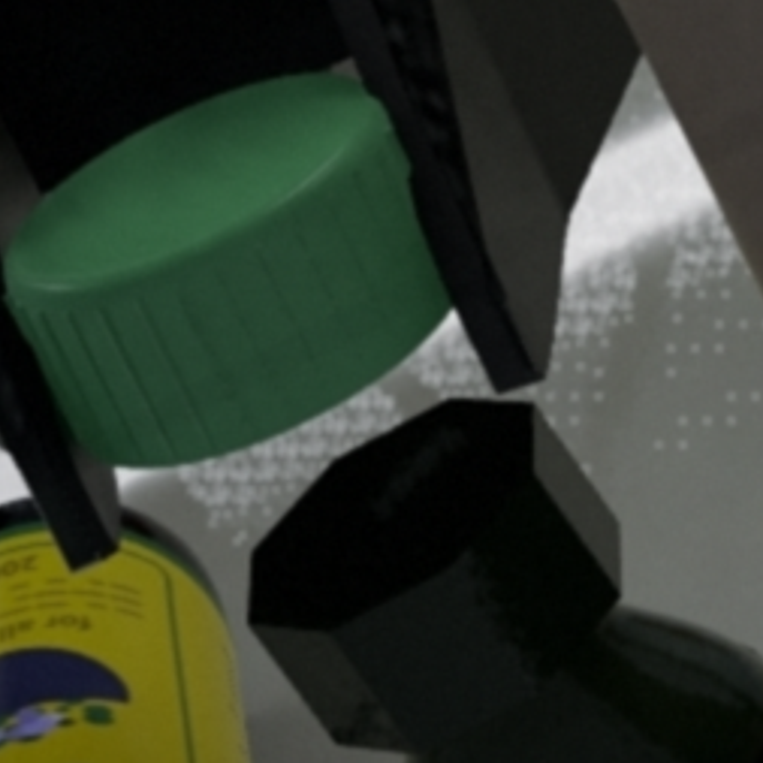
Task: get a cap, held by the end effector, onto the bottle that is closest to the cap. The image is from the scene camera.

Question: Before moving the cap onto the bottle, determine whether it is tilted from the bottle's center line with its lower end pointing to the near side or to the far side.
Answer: Near side
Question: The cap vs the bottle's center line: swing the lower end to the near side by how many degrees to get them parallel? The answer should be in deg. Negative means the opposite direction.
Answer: -3
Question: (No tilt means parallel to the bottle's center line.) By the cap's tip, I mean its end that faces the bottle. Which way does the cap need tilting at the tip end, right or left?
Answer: Right
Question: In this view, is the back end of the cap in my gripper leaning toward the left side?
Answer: No
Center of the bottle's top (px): (387, 512)
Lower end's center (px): (276, 353)
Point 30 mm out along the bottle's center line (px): (203, 252)
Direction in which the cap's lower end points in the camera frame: [0.40, 0.84, 0.37]
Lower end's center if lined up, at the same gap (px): (277, 357)
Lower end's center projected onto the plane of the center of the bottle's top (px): (385, 508)
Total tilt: 9 deg
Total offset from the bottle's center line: 1 mm
